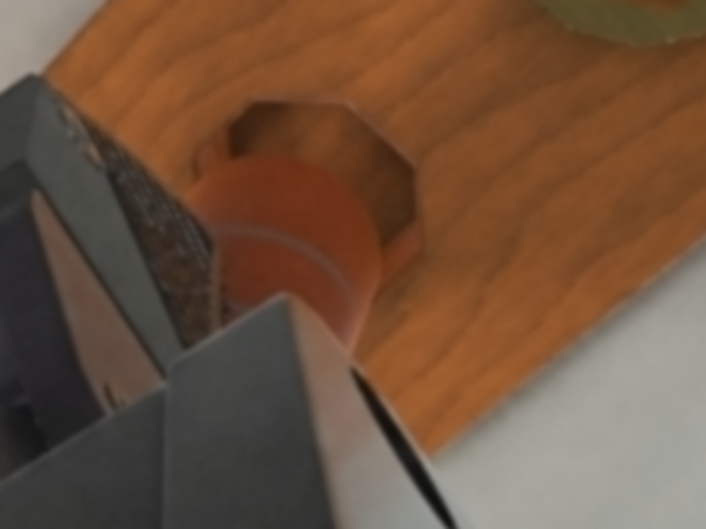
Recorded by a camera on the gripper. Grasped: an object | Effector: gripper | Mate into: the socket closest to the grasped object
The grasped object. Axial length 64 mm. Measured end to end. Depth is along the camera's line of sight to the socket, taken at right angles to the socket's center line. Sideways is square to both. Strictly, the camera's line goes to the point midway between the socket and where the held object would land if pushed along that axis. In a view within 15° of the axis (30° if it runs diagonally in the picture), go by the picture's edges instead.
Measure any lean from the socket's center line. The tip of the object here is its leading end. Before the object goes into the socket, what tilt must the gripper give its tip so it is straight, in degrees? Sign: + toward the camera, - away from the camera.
+4°
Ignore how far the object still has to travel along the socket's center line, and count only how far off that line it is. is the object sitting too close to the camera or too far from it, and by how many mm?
too far from the camera, 3.4 mm
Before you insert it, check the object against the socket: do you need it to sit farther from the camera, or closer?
Closer
